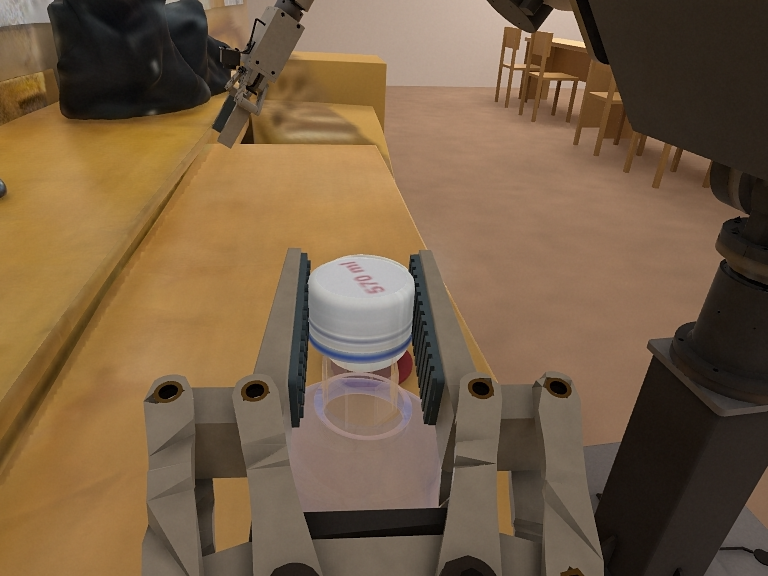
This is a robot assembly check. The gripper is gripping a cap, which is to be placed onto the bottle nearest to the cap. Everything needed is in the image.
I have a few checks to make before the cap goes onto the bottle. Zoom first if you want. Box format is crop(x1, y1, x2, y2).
crop(250, 210, 480, 440)
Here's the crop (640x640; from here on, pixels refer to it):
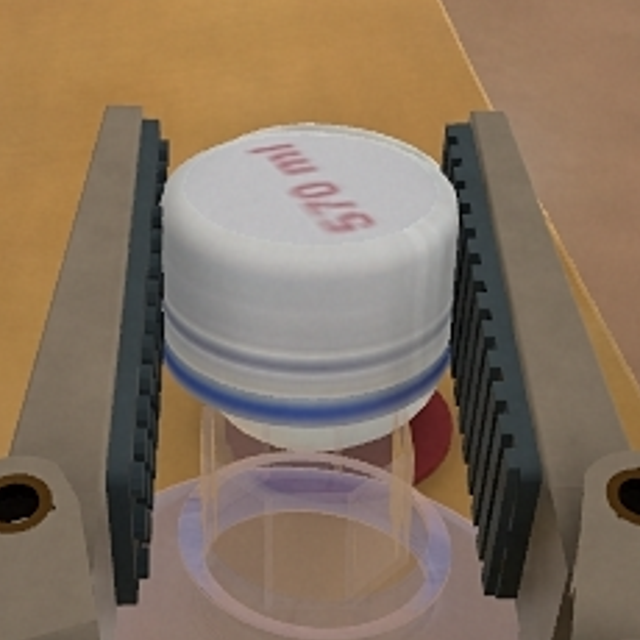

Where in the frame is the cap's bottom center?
(306, 345)

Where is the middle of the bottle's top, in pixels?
(305, 431)

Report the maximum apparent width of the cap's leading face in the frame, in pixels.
289 px

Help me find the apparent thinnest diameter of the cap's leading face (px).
155 px

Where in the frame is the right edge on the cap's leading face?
(450, 348)

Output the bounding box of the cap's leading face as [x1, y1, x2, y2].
[161, 274, 449, 430]

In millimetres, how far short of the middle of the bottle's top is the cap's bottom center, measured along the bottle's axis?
16.6 mm

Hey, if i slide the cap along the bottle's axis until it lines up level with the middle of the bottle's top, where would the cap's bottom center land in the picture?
(305, 456)

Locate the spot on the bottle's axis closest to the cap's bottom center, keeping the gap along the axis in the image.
(306, 321)

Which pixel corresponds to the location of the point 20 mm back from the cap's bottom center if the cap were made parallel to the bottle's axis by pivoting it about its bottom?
(308, 196)

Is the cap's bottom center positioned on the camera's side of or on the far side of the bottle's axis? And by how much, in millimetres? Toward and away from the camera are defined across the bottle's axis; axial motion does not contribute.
camera's side, 5.0 mm

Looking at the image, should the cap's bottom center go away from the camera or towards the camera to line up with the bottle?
away

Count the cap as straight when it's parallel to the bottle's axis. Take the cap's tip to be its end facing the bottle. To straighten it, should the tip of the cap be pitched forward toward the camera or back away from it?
The tip should be pitched back away from the camera.
